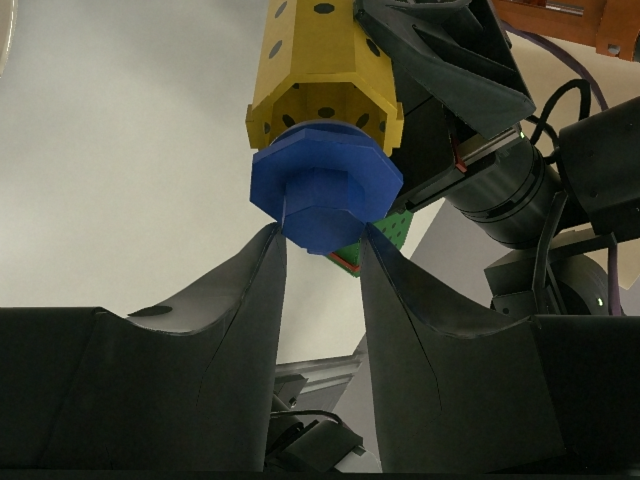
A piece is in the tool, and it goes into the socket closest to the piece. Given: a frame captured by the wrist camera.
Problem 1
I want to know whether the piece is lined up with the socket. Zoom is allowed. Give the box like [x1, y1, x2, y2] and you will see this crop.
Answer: [190, 10, 440, 260]
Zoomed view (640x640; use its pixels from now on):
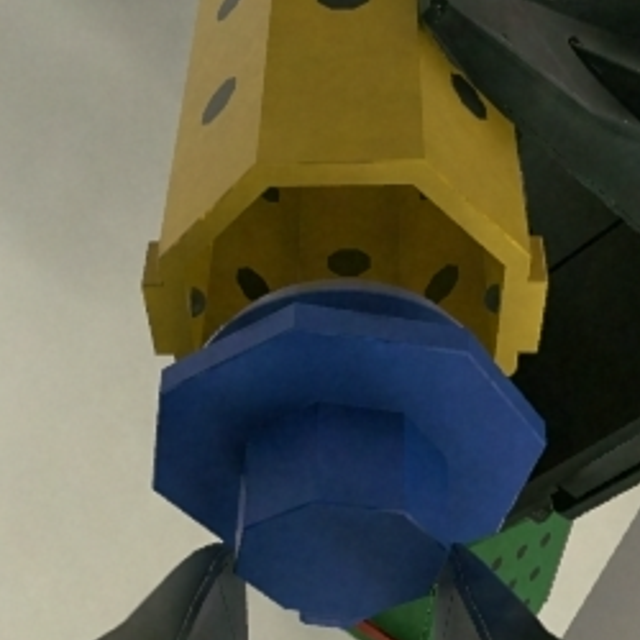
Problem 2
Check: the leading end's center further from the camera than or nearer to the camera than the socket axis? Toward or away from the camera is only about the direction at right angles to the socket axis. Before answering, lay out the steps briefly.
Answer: Leading end at (344, 377), socket at (343, 321)
Gap along the axis ≈ 5.0 mm
Pushed straight in, it lands at (344, 350)
Its miss has a component of 29.4 px further from the camera
Scale that way ≈ 5.84 px/mm
Offset = 29.4 / 5.84 = 5.0 mm
So: further
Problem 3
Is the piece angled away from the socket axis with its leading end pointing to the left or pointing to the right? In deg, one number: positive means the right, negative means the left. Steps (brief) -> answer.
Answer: Leading end at (344, 377)
20 mm back along its center line: (341, 502)
If it were straight, that would be at (342, 494)
The difference has a component of 1.0 px to the left
At about 8.29 px/mm, that's 1.0 / 8.29 = 0.1 mm
Its rear end leans asin(0.1 / 20) = 0° that way
So: 0
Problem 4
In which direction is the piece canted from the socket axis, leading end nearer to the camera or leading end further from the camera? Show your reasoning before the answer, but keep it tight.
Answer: If it were straight, the piece would be seen about 44° from end-on
It's seen about 48° from end-on
Its rear end leans 48 - 44 = 4° further from the camera, so its leading end points nearer to the camera
So: nearer
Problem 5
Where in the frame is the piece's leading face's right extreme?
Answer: (482, 379)
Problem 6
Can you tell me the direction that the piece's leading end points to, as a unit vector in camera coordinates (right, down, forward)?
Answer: [0.02, -0.86, 0.52]
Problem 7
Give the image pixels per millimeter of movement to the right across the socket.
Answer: 7.7
